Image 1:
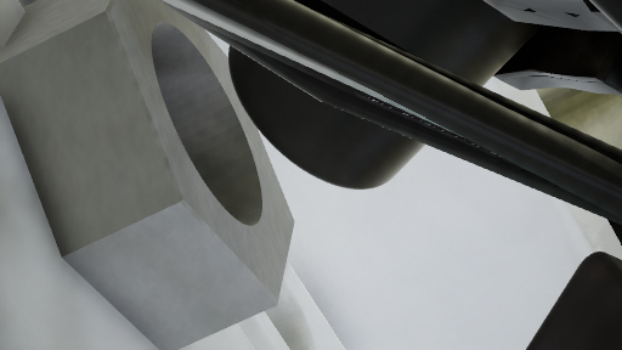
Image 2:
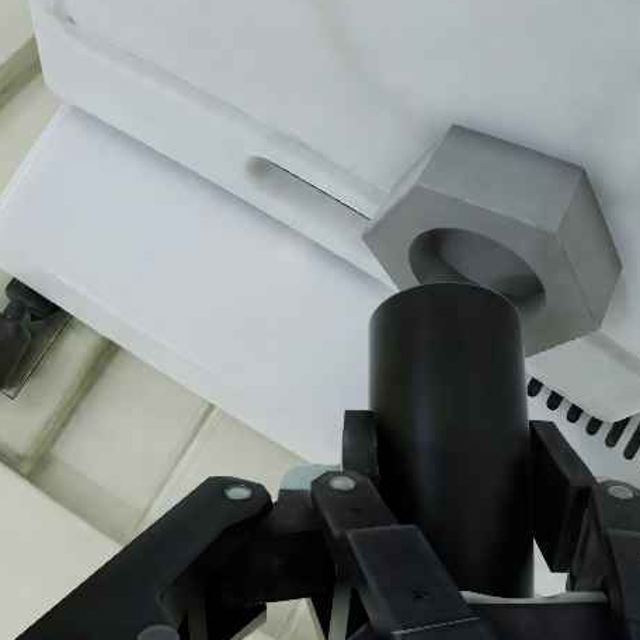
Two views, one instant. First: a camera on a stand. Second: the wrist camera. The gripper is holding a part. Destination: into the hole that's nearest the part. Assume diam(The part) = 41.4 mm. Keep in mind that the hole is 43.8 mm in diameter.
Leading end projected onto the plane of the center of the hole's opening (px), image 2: (475, 266)
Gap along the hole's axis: 21.1 mm
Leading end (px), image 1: (311, 106)
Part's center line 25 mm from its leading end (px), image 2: (447, 408)

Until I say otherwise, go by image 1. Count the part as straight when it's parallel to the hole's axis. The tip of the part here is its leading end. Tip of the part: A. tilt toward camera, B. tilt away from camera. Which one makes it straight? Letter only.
A

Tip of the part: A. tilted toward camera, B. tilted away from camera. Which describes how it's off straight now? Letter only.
B
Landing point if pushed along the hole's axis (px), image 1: (215, 152)
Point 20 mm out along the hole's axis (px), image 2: (448, 334)

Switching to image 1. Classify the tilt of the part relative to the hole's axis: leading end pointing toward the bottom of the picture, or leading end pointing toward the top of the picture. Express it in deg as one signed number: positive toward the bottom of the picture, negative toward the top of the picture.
16.9

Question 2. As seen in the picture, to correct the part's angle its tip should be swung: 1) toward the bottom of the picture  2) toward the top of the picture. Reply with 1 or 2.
2
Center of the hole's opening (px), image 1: (208, 123)
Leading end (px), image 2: (444, 323)
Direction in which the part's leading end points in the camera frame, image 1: [-0.60, 0.58, 0.55]
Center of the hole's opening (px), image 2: (475, 281)

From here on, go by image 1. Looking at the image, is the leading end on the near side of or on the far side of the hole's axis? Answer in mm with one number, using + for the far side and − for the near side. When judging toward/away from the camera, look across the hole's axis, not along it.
-4.3

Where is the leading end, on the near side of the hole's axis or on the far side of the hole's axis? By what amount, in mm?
4.3 mm to the near side
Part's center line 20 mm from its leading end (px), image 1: (375, 42)

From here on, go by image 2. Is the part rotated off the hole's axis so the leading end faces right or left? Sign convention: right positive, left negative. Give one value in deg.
-25.4
